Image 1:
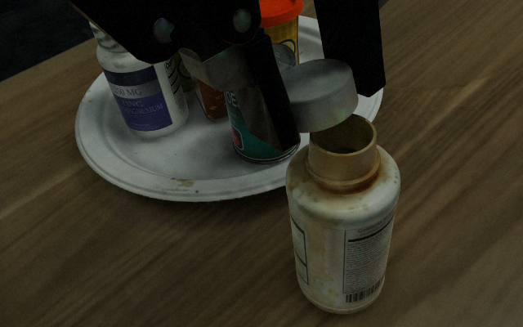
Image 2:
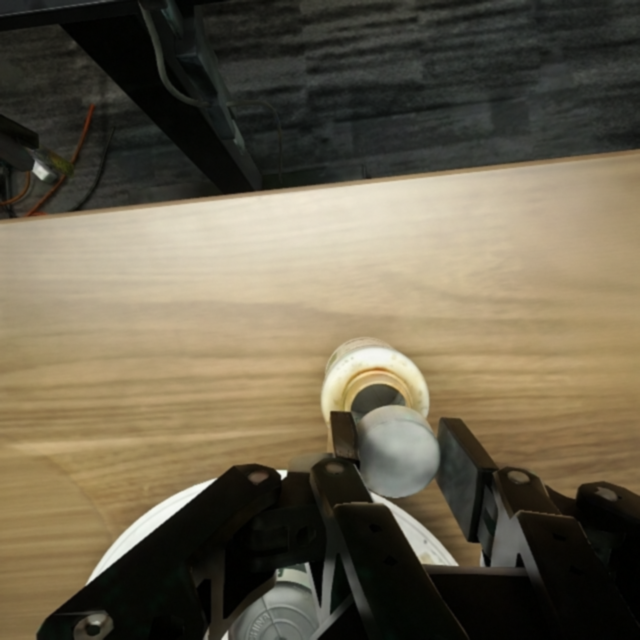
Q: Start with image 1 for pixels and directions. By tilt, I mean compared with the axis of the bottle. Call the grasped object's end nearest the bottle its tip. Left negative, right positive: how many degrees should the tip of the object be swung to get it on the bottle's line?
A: -11°

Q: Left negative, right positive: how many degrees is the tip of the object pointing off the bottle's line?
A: 11°

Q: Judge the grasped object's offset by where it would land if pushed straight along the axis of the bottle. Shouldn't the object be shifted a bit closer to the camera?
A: Yes

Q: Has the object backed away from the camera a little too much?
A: Yes

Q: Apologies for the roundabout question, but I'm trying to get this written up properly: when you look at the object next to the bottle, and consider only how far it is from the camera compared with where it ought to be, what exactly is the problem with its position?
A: It's too far from the camera

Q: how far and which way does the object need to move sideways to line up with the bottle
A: 8.7 mm right

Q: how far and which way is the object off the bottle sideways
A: 8.7 mm left

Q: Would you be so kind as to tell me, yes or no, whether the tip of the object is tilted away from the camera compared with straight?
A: No

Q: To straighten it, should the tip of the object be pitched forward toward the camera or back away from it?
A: The tip should be pitched back away from the camera.
